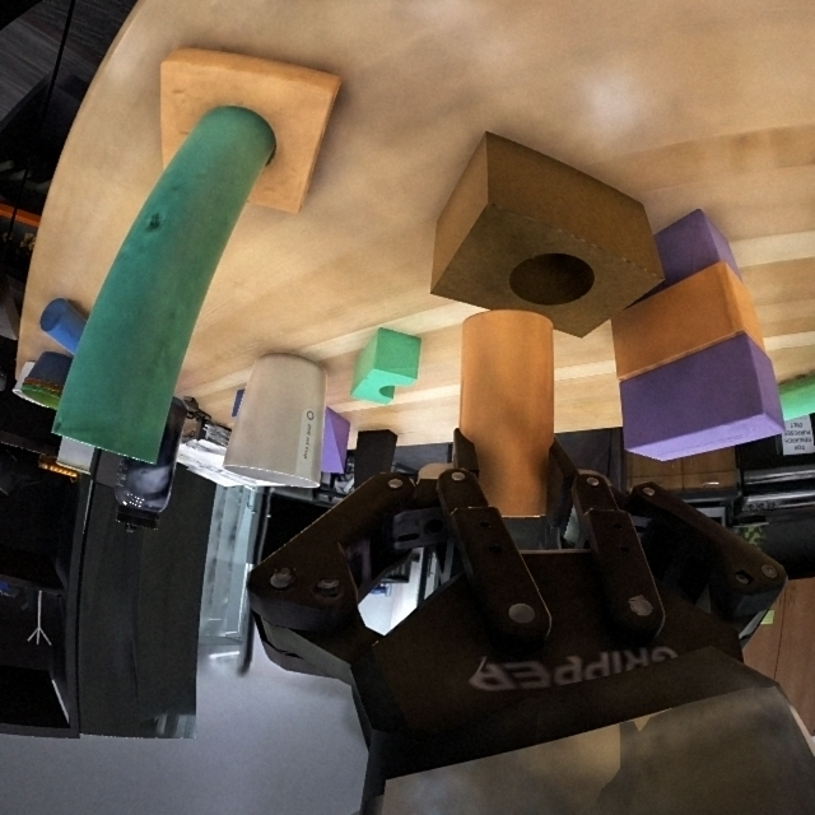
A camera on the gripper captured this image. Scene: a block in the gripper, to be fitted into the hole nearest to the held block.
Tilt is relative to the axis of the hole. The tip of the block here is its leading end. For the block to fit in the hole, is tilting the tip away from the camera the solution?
Yes
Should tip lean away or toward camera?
away
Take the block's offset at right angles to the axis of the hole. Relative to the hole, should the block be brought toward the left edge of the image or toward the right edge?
It should be brought toward the right edge.
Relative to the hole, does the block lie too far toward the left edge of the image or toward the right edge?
It lies too far toward the left edge.
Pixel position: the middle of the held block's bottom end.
(507, 325)
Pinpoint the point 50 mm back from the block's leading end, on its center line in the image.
(505, 446)
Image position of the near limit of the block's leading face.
(503, 308)
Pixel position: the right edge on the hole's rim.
(594, 280)
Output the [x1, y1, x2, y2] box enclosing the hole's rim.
[509, 253, 594, 305]
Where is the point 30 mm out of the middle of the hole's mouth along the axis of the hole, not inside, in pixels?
(556, 339)
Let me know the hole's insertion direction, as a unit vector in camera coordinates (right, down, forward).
[0.10, -0.94, 0.32]
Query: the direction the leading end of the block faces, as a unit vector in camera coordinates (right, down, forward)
[0.06, -0.99, 0.13]
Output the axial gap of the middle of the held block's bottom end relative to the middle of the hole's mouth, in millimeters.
25.2 mm
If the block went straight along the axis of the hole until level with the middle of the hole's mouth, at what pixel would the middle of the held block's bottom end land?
(506, 277)
